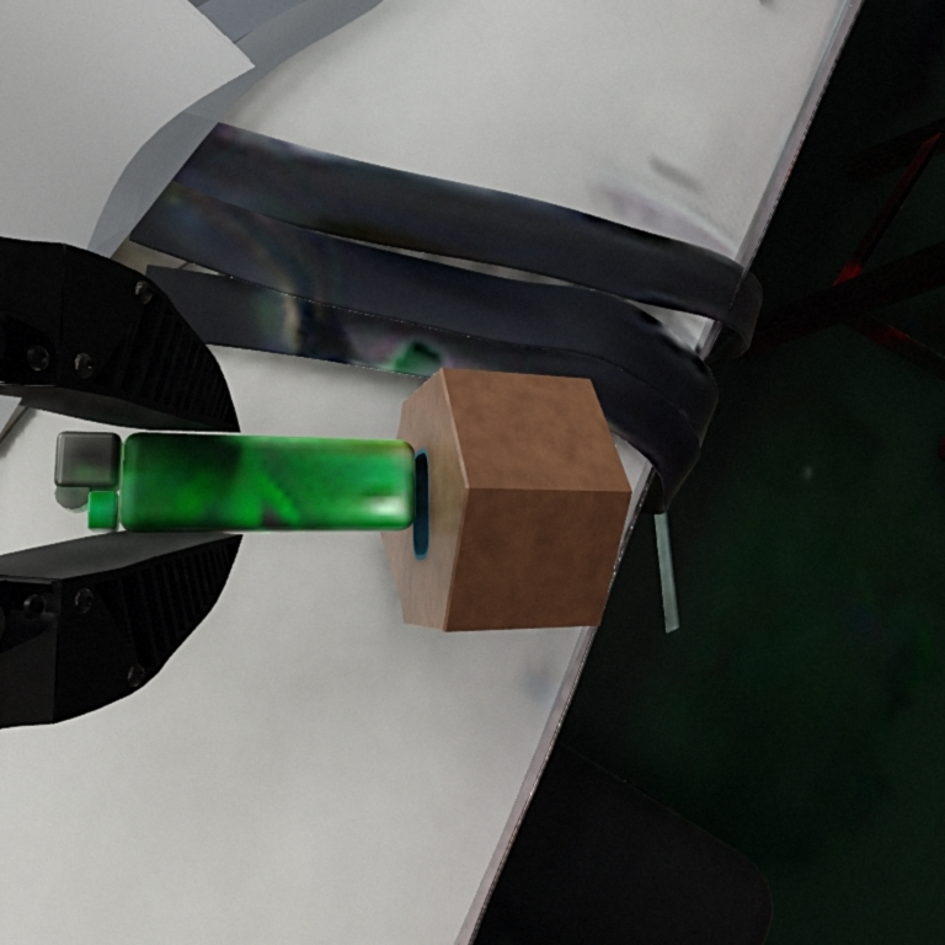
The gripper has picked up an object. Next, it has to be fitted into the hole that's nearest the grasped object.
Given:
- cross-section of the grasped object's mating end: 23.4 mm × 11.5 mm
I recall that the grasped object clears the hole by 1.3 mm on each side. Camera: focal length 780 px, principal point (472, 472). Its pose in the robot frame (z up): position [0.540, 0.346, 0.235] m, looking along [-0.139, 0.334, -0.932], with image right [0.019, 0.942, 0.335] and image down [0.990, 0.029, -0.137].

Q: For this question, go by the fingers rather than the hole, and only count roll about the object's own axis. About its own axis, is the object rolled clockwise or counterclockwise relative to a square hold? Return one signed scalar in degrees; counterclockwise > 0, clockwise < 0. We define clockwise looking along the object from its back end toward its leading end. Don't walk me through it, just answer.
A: 10
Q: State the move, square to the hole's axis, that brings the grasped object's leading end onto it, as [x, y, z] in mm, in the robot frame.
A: [4.6, 0.0, -0.1]
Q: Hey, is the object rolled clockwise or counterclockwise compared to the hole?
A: Counterclockwise
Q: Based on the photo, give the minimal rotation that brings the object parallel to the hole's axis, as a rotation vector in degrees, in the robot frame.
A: [0, 0, 0]
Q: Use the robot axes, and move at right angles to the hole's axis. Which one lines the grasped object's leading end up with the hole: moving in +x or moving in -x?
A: +x
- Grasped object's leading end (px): (413, 486)
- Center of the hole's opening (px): (420, 504)
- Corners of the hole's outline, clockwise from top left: (412, 458), (427, 449), (428, 554), (413, 556)
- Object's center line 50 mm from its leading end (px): (206, 480)
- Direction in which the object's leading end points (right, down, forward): [0.94, 0.03, 0.33]
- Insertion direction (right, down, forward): [0.94, 0.03, 0.33]
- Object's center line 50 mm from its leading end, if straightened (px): (206, 481)
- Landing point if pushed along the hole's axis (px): (420, 486)
